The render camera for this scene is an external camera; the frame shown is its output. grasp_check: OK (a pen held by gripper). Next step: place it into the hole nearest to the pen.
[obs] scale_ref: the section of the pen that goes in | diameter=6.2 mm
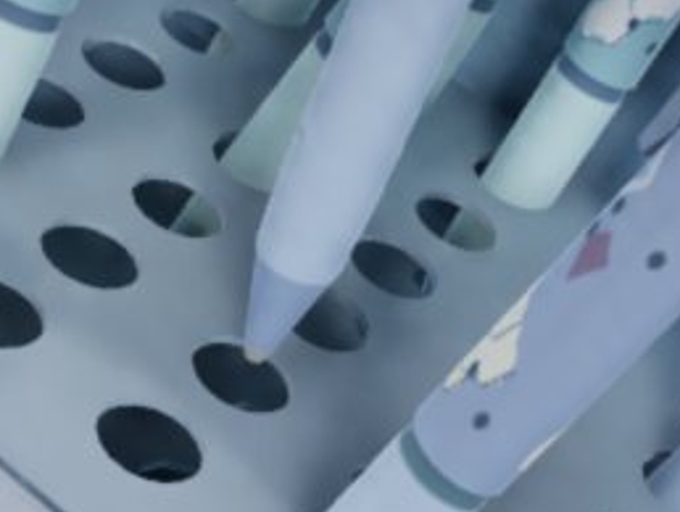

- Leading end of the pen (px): x=253, y=356
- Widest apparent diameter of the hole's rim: 108 px
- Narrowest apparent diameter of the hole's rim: 66 px
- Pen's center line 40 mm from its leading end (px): x=394, y=39
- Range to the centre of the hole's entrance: 19.8 cm
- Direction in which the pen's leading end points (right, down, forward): [-0.35, 0.77, 0.53]
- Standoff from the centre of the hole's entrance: 3.1 mm
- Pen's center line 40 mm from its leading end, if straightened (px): x=402, y=53
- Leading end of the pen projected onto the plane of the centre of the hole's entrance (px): x=243, y=376
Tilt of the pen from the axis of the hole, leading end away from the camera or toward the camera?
Toward
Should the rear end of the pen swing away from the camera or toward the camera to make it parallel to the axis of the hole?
Toward
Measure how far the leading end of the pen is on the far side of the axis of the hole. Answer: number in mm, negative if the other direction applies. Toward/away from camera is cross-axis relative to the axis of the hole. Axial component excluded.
-0.4
